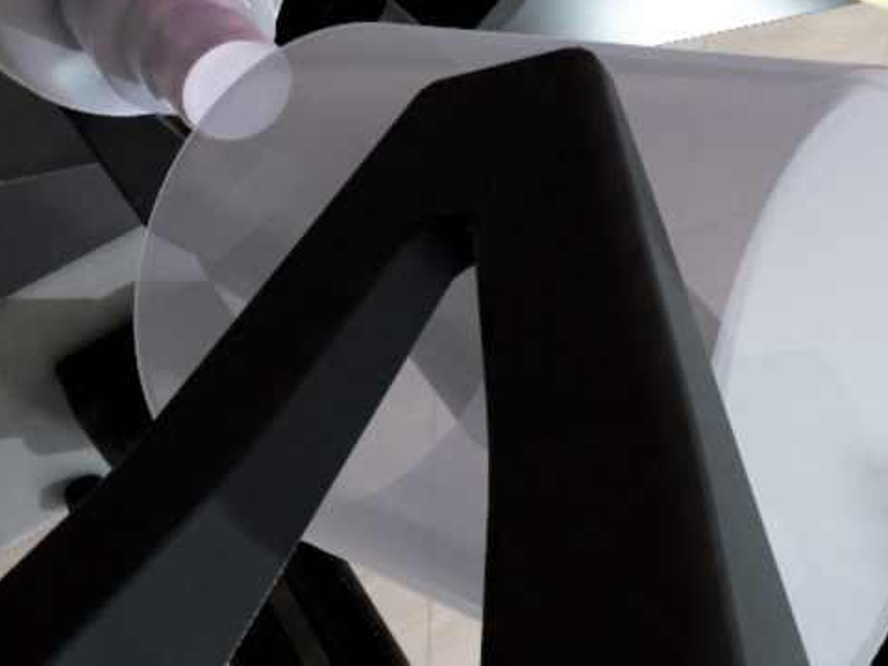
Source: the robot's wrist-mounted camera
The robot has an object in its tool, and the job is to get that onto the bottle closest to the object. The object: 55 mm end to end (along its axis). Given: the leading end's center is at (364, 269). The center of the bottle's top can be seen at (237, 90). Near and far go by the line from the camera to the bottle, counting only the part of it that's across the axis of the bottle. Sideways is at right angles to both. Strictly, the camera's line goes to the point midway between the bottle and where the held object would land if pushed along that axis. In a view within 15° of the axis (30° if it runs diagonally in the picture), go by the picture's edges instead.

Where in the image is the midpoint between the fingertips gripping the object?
(662, 240)
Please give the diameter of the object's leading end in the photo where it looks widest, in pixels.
509 px
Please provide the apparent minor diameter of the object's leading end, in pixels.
377 px
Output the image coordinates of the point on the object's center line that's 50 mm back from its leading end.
(806, 383)
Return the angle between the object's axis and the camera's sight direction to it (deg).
43°
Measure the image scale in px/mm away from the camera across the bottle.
7.0
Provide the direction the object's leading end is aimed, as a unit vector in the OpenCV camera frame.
[-0.81, -0.10, 0.58]
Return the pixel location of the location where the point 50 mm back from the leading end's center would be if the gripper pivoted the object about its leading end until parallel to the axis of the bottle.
(670, 623)
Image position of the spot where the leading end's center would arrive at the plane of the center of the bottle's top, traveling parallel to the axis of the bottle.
(233, 117)
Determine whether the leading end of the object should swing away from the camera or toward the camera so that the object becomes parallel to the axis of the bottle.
Toward
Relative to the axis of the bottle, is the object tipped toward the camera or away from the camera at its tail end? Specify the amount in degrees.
Toward, 4°
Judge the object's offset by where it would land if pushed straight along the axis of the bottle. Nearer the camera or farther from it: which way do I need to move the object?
Nearer the camera.
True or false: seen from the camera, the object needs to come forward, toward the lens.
True
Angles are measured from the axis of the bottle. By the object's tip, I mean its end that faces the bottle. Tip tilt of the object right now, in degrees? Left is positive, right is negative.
+23°
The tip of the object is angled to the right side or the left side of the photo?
It is angled to the left side.
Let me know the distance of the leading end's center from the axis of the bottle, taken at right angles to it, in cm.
0.36 cm
